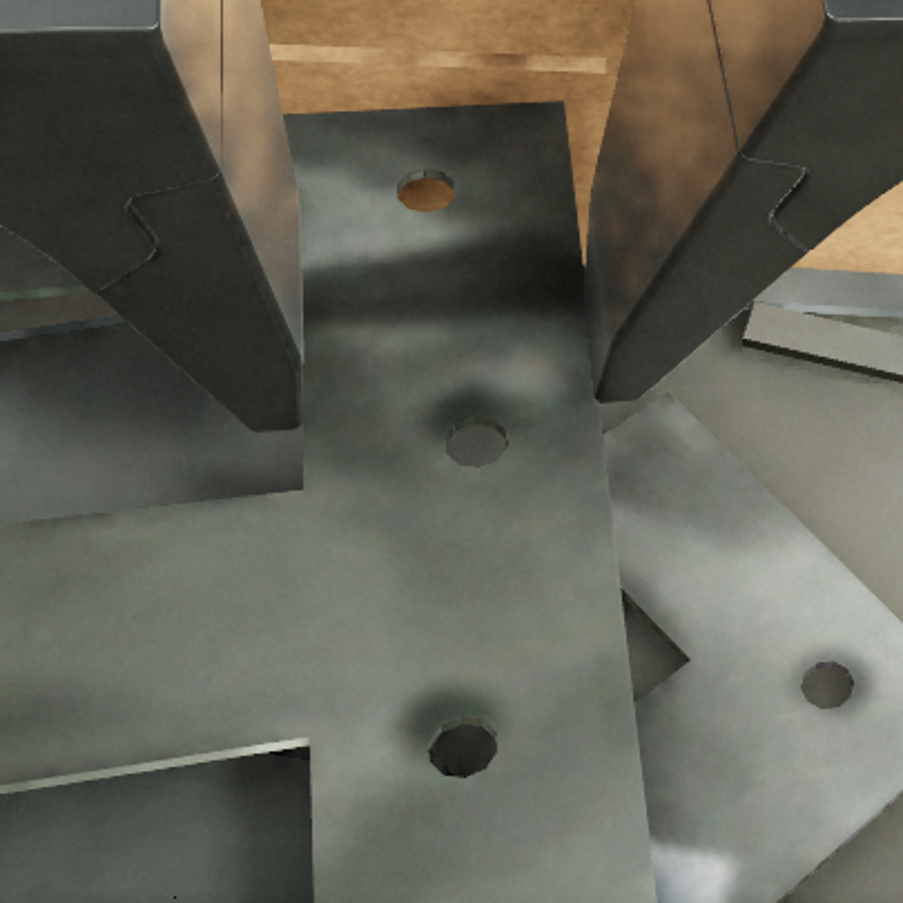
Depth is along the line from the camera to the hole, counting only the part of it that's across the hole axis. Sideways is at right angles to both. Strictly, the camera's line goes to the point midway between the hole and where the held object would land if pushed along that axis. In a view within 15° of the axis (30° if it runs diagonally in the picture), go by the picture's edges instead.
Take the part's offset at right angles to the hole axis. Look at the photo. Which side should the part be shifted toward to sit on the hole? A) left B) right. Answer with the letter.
B

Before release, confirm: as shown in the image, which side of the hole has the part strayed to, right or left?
Left

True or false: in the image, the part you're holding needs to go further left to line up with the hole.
False

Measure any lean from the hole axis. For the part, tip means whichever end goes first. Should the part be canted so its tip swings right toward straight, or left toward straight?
Right

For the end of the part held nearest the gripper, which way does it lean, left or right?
right

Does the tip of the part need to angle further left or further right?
Further right

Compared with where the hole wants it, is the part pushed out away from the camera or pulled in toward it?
Pushed out

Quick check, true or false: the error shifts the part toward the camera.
False

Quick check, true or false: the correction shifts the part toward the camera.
True
